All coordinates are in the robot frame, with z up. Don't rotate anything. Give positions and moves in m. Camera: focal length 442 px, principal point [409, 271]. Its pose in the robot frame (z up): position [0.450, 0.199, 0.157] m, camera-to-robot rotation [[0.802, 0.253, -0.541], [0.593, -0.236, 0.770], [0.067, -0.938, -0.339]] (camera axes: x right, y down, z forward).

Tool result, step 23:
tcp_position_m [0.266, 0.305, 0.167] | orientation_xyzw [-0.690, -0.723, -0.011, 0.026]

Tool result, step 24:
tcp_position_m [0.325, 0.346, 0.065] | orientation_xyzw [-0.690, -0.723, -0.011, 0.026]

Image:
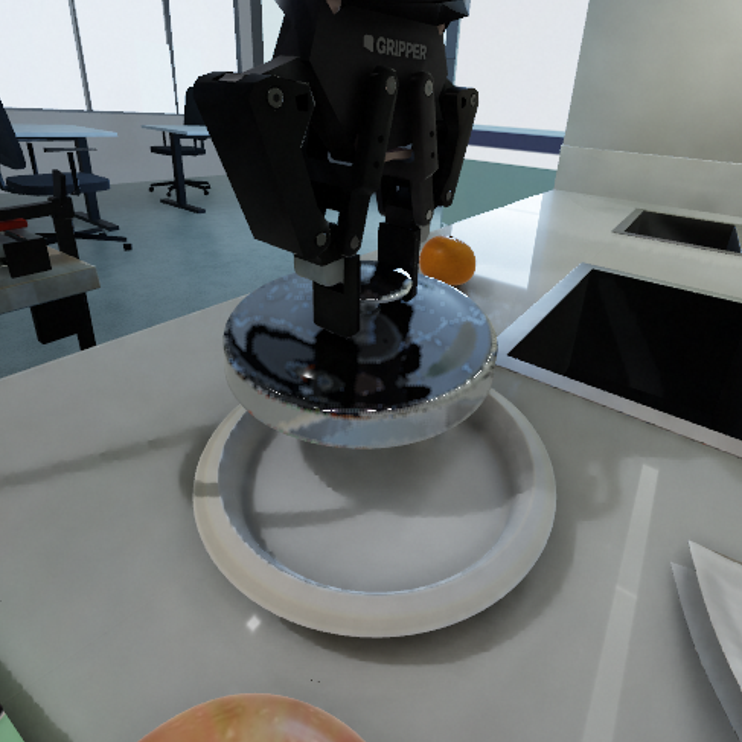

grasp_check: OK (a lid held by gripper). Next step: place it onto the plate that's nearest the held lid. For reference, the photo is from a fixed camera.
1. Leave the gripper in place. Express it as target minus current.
[0.000, 0.000, 0.000]
